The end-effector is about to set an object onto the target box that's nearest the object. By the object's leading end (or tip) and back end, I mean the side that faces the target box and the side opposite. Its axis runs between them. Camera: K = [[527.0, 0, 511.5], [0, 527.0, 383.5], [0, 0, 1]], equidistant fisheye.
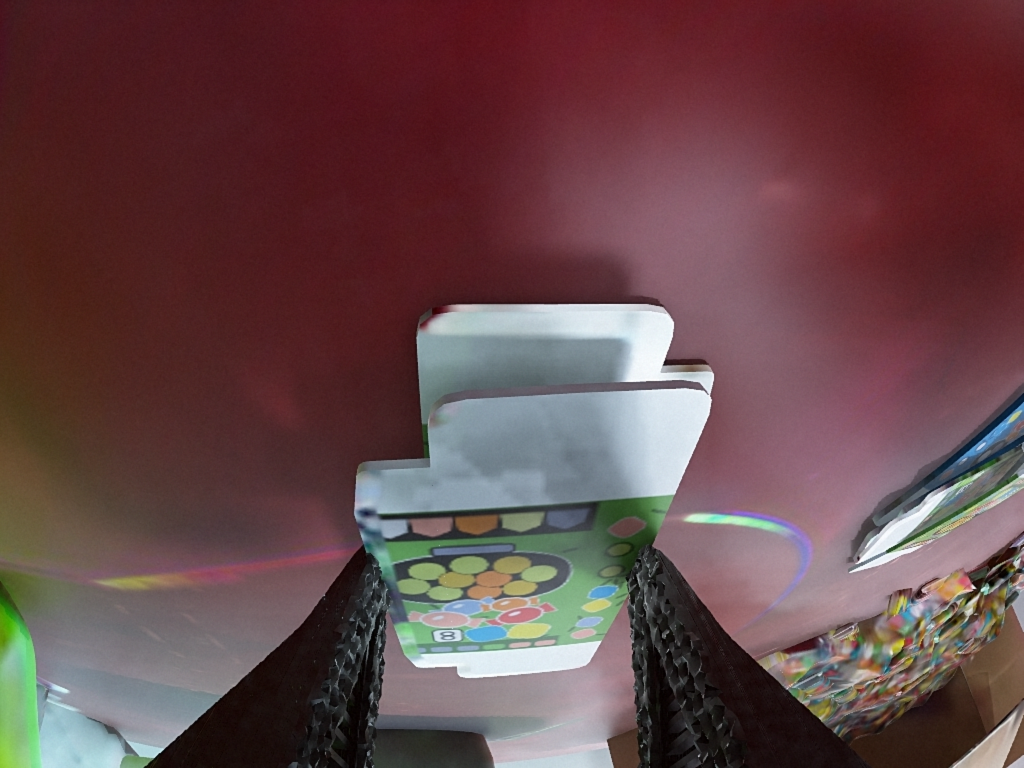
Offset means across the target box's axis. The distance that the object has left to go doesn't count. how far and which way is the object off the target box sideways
12.3 mm left

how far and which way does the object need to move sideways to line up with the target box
12.3 mm right

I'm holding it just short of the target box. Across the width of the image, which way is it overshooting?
To the left.

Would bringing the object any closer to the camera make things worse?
No

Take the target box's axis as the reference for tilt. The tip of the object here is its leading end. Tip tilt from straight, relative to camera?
3° away from the camera.
